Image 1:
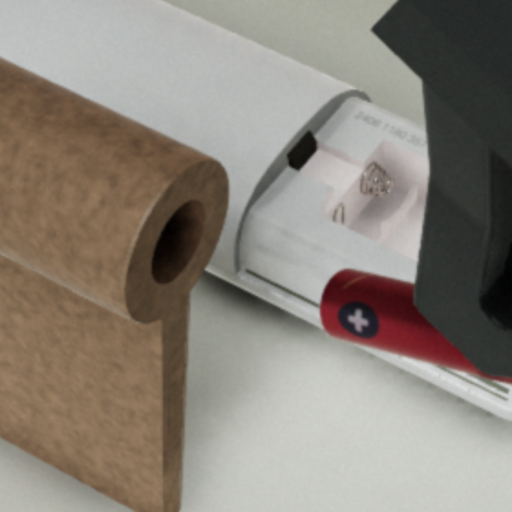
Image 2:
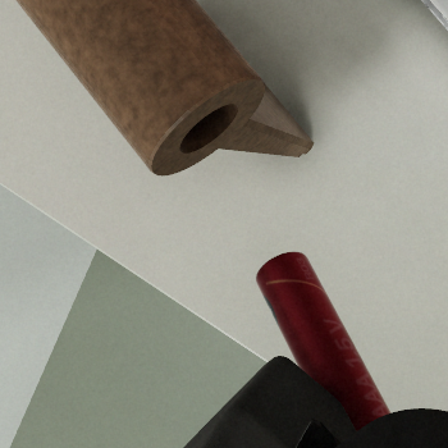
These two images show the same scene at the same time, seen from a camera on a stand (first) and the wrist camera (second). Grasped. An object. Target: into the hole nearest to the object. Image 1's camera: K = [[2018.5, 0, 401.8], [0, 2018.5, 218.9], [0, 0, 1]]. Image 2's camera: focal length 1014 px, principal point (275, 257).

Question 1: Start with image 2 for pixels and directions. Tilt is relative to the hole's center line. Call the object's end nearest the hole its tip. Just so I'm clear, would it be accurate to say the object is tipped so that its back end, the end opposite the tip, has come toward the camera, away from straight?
Yes
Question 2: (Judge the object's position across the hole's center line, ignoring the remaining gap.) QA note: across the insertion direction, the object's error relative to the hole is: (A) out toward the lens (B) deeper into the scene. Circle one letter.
A
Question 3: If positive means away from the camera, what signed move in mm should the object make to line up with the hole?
+6.4 mm
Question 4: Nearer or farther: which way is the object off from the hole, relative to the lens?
Nearer
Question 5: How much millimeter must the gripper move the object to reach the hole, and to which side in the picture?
5.5 mm to the right
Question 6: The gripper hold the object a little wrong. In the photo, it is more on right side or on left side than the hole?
Left side
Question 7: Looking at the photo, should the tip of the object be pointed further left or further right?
It should be pointed further left.
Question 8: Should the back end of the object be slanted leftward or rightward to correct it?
It should be slanted rightward.
